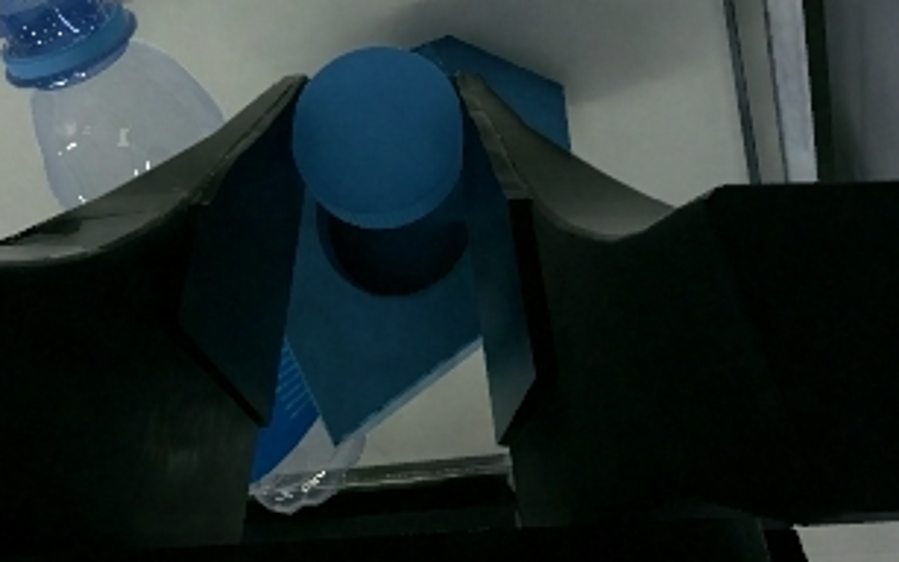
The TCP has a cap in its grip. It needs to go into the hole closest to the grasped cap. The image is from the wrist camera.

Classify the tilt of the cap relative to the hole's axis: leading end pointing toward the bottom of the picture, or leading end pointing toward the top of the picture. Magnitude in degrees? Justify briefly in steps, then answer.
Leading end at (383, 143)
10 mm back along its center line: (377, 127)
If it were straight, that would be at (367, 130)
The difference has a component of 3.2 px toward the top of the picture
At about 5.35 px/mm, that's 3.2 / 5.35 = 0.6 mm
Its back end leans asin(0.6 / 10) = 3° that way, so its leading end points toward the bottom of the picture
Answer: down, 3°
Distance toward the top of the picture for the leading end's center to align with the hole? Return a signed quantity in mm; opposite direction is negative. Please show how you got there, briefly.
Leading end at (383, 143), hole at (394, 206)
Gap along the axis ≈ 22.1 mm
Pushed straight in, it lands at (410, 167)
Its miss has a component of 39.2 px toward the top of the picture
Scale that way ≈ 4.58 px/mm
Offset = 39.2 / 4.58 = 8.6 mm
Answer: -8.6
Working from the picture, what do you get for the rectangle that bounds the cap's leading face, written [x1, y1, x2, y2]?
[300, 67, 465, 228]
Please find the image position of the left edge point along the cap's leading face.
(301, 143)
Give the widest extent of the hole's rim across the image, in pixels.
173 px
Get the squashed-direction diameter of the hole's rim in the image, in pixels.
157 px
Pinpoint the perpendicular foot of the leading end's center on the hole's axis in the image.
(363, 188)
